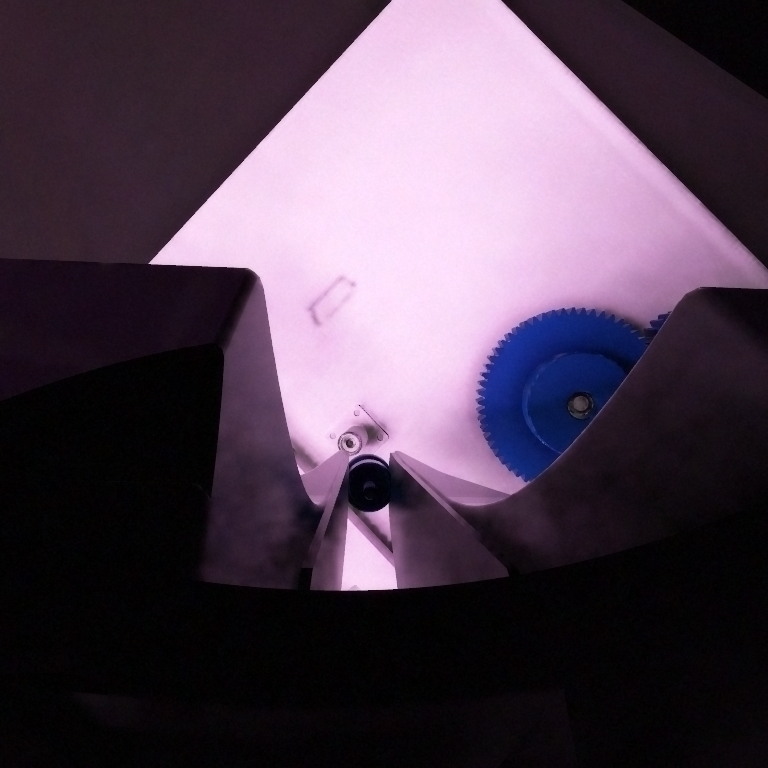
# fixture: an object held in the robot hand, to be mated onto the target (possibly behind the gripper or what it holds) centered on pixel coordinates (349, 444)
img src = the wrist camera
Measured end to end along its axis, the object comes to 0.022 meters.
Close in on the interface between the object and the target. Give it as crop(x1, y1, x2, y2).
crop(320, 410, 460, 550)
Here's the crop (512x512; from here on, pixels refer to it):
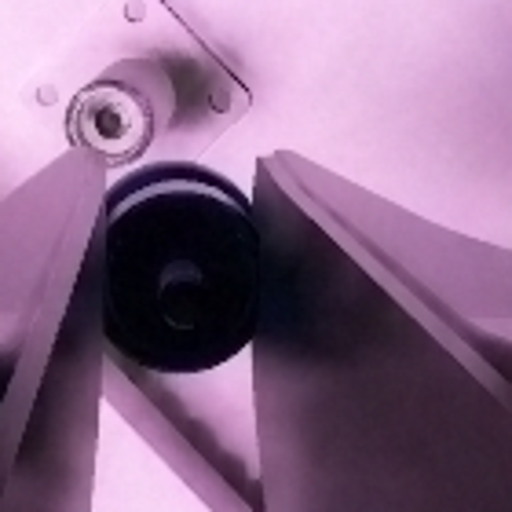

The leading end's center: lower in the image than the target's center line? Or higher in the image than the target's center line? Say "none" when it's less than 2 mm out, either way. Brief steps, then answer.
Leading end at (173, 248), target at (107, 125)
Gap along the axis ≈ 27.7 mm
Pushed straight on, it lands at (214, 173)
Its miss has a component of 46.1 px down in the image
Scale that way ≈ 10.82 px/mm
Offset = 46.1 / 10.82 = 4.3 mm
Answer: Lower

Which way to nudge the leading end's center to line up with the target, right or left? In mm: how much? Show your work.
Leading end at (173, 248), target at (107, 125)
Gap along the axis ≈ 27.7 mm
Pushed straight on, it lands at (214, 173)
Its miss has a component of 106.4 px right
Scale that way ≈ 10.83 px/mm
Offset = 106.4 / 10.83 = 9.8 mm
Answer: 9.8 mm left

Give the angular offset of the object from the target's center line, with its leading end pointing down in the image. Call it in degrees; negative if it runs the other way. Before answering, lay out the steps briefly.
Leading end at (173, 248)
20 mm back along its center line: (184, 298)
If it were straight, that would be at (132, 323)
The difference has a component of 24.6 px up in the image
At about 15.0 px/mm, that's 24.6 / 15.0 = 1.6 mm
Its tail end leans asin(1.6 / 20) = 5° that way, so its leading end points down in the image
Answer: 5

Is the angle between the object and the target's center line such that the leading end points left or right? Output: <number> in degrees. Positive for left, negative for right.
10

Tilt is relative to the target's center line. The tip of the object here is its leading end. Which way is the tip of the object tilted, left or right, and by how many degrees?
Left, 10 degrees
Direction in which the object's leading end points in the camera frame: [-0.07, 0.02, 1.00]
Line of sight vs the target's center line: 14°
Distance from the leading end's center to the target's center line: 10.7 mm
